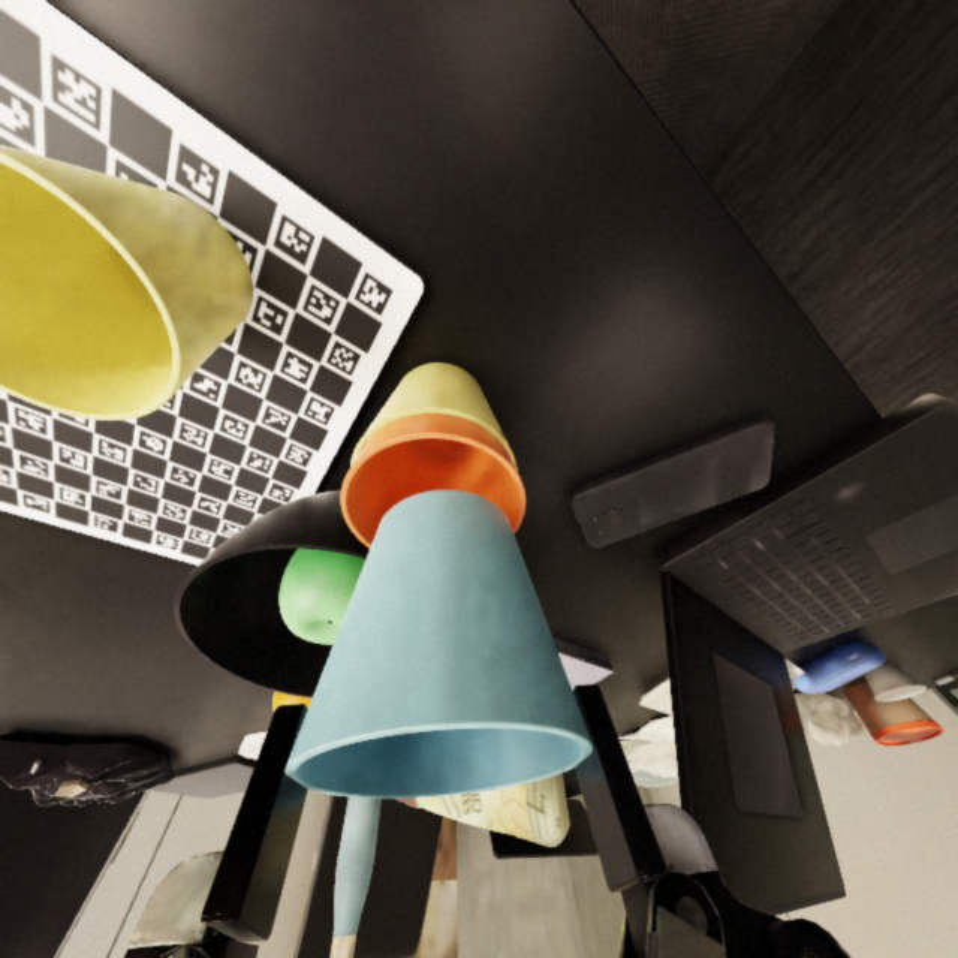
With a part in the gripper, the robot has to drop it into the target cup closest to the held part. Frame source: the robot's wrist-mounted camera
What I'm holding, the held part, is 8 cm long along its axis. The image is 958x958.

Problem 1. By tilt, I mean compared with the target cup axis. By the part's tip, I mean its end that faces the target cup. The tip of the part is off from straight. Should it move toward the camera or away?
away
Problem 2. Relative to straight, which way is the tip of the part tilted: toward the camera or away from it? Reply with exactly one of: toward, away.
toward
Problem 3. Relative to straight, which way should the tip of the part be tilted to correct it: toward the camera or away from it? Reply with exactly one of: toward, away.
away
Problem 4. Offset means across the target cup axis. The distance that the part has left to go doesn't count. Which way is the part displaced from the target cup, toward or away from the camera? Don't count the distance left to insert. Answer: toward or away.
away
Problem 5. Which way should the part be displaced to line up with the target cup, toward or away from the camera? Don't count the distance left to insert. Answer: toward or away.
toward
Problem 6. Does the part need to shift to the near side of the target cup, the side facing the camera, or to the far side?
near
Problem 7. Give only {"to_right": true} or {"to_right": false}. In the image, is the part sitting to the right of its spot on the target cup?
{"to_right": true}
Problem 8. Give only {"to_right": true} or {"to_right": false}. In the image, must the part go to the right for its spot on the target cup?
{"to_right": false}
